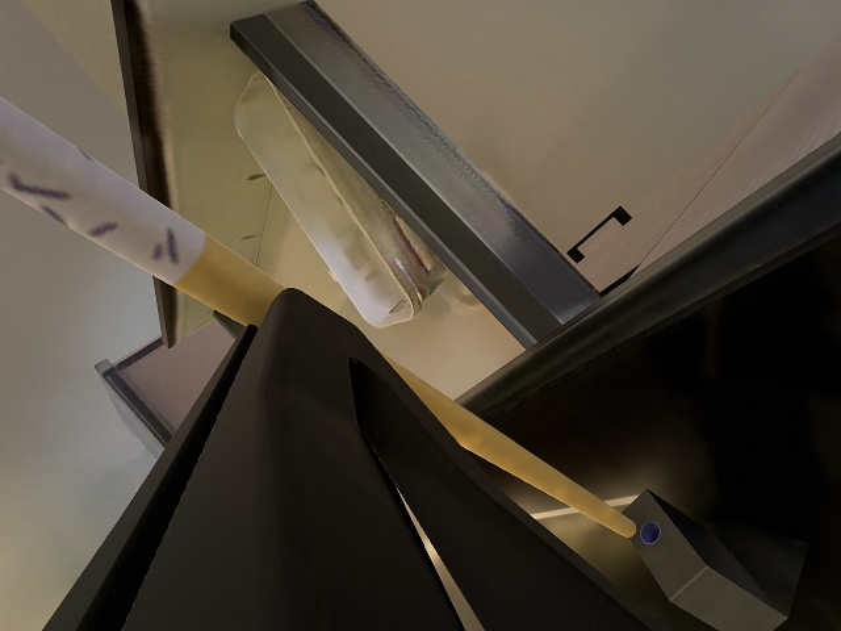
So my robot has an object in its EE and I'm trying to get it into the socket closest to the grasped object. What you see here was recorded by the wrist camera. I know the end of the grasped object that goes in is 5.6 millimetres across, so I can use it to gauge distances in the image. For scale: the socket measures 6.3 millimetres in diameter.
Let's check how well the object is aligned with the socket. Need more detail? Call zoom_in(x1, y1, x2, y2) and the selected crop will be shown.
zoom_in(550, 450, 700, 600)
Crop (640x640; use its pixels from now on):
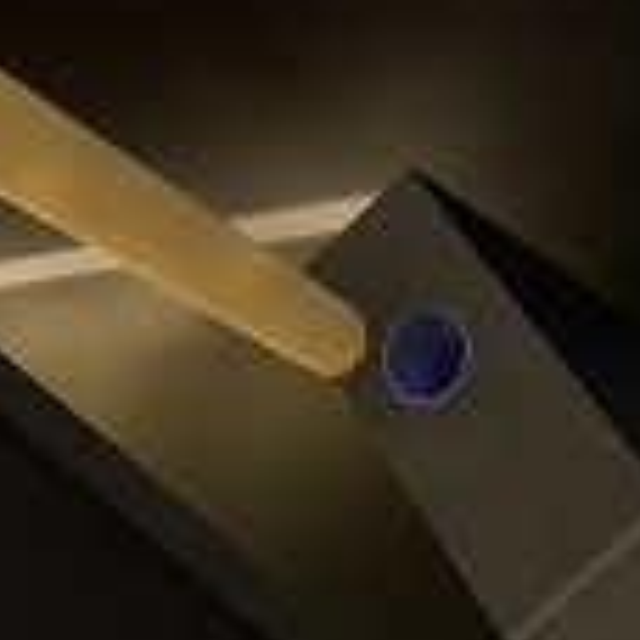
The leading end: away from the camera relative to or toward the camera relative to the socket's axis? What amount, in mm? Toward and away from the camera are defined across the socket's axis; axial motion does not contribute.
away, 3.5 mm
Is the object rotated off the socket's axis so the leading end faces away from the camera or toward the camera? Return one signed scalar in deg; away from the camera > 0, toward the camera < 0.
20
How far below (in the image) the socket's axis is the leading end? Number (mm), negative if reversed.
2.6
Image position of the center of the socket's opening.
(425, 355)
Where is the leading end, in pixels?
(333, 339)
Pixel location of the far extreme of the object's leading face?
(300, 317)
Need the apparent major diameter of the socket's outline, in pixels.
90 px
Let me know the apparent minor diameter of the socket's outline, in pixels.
77 px
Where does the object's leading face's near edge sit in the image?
(367, 361)
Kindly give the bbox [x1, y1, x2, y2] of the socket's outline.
[386, 311, 465, 400]
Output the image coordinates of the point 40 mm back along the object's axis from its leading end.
(85, 186)
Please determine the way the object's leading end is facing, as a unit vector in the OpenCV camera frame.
[0.62, 0.48, 0.61]
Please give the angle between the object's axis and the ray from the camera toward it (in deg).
23°
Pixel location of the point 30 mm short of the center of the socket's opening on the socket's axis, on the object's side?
(136, 168)
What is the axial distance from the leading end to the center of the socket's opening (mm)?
4.3 mm
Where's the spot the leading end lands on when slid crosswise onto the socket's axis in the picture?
(386, 329)
